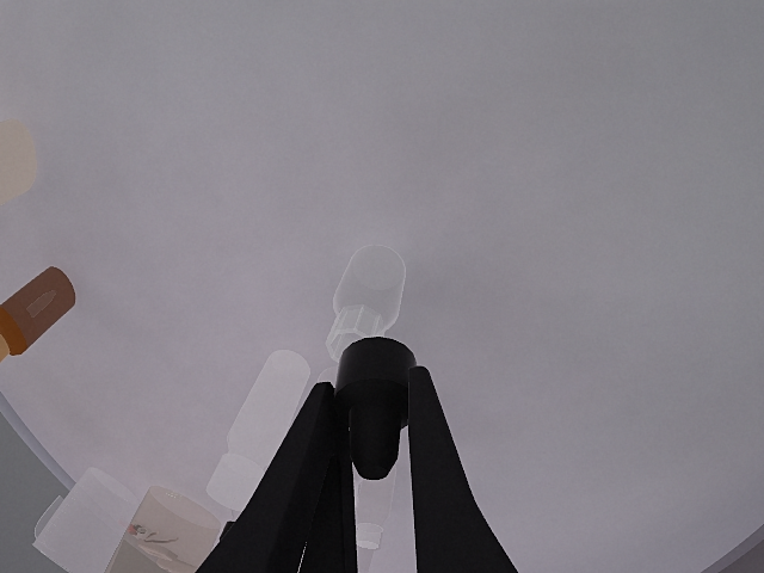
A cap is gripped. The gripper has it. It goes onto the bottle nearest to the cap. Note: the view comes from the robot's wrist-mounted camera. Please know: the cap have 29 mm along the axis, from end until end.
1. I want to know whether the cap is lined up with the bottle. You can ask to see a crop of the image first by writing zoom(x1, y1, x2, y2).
zoom(290, 270, 500, 480)
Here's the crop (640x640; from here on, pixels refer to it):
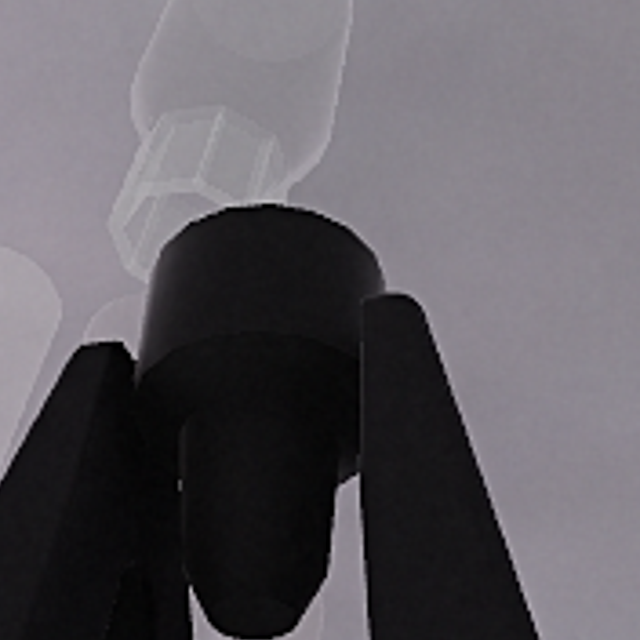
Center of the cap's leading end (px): (267,293)
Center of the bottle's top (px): (187,243)
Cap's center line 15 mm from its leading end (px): (258,443)
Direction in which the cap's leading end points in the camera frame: [0.04, -0.53, 0.85]
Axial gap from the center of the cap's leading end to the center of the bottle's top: 6.5 mm
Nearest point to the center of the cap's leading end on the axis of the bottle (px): (171,296)
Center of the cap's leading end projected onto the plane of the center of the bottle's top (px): (279,239)

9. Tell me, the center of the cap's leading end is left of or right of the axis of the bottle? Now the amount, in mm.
7.3 mm right

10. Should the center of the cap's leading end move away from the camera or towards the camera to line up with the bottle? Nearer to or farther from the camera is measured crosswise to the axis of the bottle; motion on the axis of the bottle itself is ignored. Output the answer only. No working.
Away

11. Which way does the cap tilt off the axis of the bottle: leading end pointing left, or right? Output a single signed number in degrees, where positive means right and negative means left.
-5.9
